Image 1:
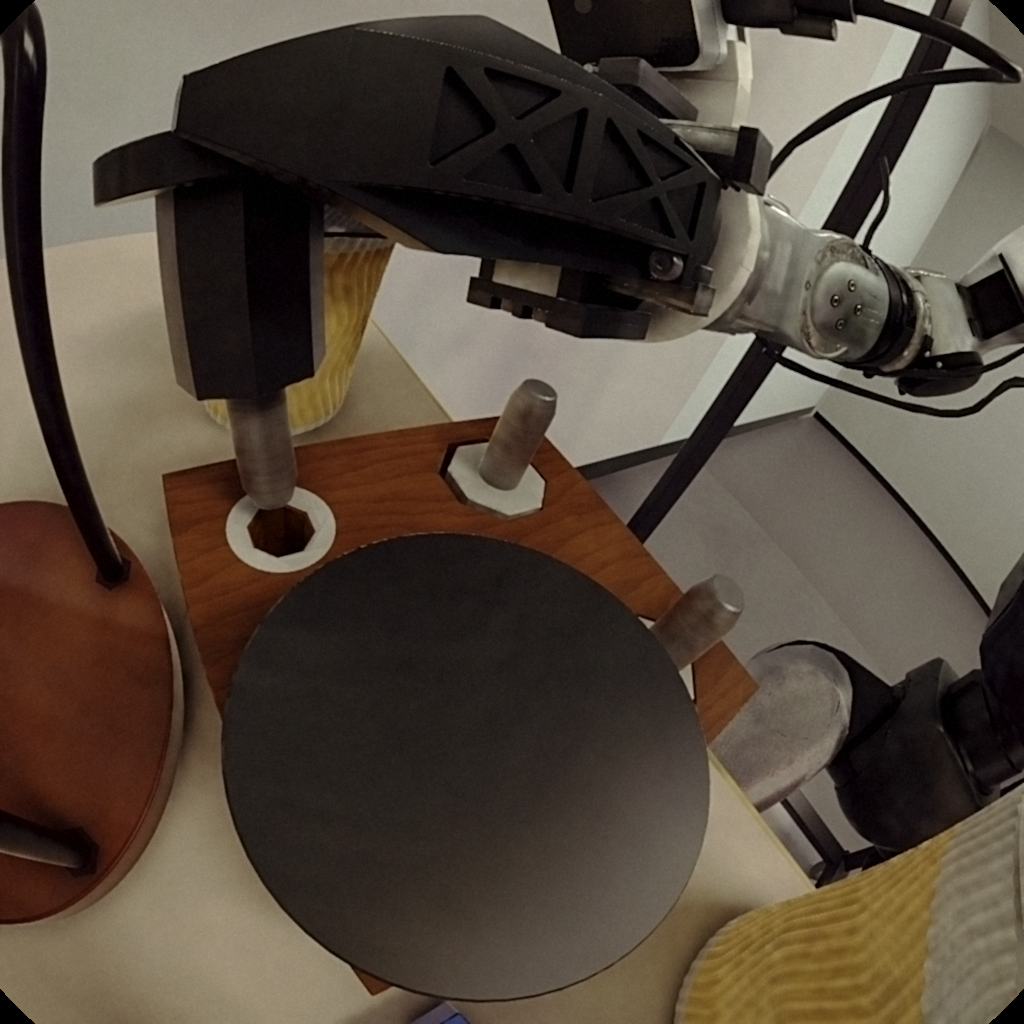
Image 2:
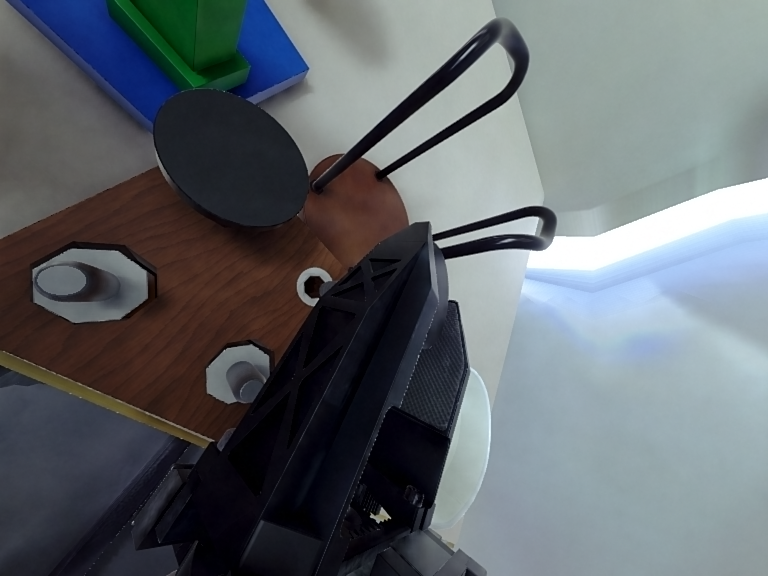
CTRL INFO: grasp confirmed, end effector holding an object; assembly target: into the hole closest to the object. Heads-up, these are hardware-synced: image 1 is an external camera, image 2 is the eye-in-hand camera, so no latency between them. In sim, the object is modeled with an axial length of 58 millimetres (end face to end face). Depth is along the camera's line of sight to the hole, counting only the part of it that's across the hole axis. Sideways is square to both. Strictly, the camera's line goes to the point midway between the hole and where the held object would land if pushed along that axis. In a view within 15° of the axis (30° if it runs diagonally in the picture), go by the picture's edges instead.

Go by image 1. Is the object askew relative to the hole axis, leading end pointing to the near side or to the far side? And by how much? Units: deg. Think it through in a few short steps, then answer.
If it were straight, the object would be seen about 44° from end-on
It's seen about 55° from end-on
Its back end leans 55 - 44 = 11° to the far side, so its leading end points to the near side
Answer: near side, 11°
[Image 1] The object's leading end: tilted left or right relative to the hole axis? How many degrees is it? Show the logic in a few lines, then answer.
Leading end at (273, 498)
50 mm back along its center line: (240, 195)
If it were straight, that would be at (296, 202)
The difference has a component of 61.6 px left
At about 7.65 px/mm, that's 61.6 / 7.65 = 8.1 mm
Its back end leans asin(8.1 / 50) = 9° that way, so its leading end points right
Answer: right, 9°
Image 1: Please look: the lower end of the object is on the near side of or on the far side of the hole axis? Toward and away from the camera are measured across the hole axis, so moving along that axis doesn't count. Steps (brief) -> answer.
Image 1: leading end at (273, 498), hole at (280, 525)
Image 2: leading end at (324, 290), hole at (316, 287)
Let g be the gap along the axis, d the offset away from image 1's camera, and s the offset to the right in image 1
s ≈ -1.2 mm
In image 1 it looks 4.9 mm out along the axis: 0.65 g + 0.76 d + 0.01 s = 4.9
In image 2 it looks 2.4 mm across the axis (down is positive): 0.92 d + 0.39 s = 2.4
Solving: g = 3.9 mm, d = 3.1 mm
Answer: far side
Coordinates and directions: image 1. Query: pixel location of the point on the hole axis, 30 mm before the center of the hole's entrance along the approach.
(283, 381)
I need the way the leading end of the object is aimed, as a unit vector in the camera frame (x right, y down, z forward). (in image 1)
[-0.12, 0.79, 0.61]
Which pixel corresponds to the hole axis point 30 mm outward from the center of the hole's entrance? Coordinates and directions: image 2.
(348, 282)
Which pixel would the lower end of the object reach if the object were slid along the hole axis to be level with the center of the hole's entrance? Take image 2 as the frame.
(321, 290)
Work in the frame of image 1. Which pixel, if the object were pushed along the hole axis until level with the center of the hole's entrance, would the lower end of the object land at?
(274, 512)
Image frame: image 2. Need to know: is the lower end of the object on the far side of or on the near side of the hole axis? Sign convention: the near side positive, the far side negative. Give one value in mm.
-2.3
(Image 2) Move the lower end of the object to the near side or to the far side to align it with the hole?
near side
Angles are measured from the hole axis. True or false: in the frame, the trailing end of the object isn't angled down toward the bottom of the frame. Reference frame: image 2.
False
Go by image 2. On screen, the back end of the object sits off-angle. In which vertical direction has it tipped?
Down
